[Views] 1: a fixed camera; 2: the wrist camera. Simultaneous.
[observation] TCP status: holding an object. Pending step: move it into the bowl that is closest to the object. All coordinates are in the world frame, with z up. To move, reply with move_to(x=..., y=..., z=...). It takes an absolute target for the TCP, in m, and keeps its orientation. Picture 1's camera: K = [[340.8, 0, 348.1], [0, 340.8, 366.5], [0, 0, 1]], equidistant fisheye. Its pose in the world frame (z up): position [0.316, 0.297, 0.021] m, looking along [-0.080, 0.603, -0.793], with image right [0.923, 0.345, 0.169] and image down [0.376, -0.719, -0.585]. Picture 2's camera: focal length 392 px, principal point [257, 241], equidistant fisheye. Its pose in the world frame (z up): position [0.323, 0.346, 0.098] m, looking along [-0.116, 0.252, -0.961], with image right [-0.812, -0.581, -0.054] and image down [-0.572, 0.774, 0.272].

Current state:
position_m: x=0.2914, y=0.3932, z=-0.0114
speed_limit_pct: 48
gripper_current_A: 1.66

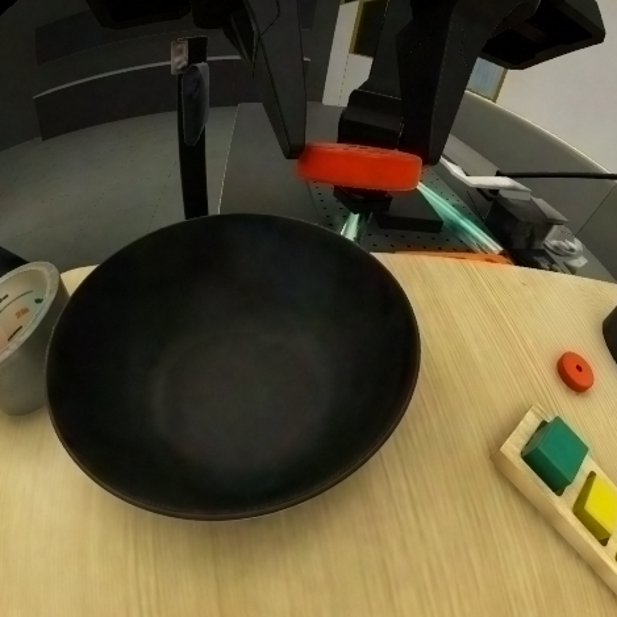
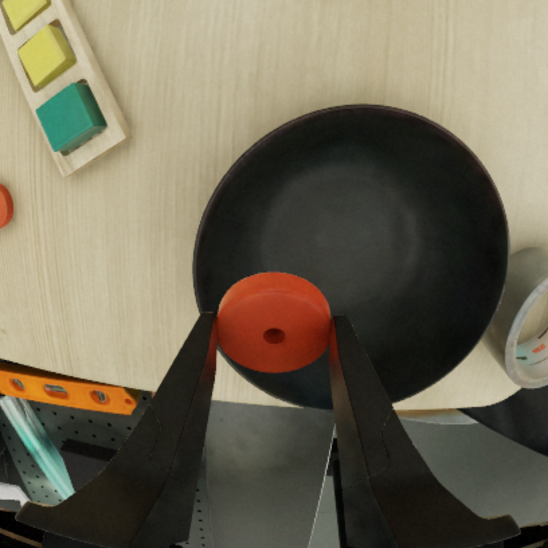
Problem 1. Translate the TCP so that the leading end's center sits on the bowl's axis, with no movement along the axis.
move_to(x=0.2490, y=0.3773, z=-0.0114)
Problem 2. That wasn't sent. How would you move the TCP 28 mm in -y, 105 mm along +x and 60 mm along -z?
move_to(x=0.3964, y=0.3652, z=-0.0714)
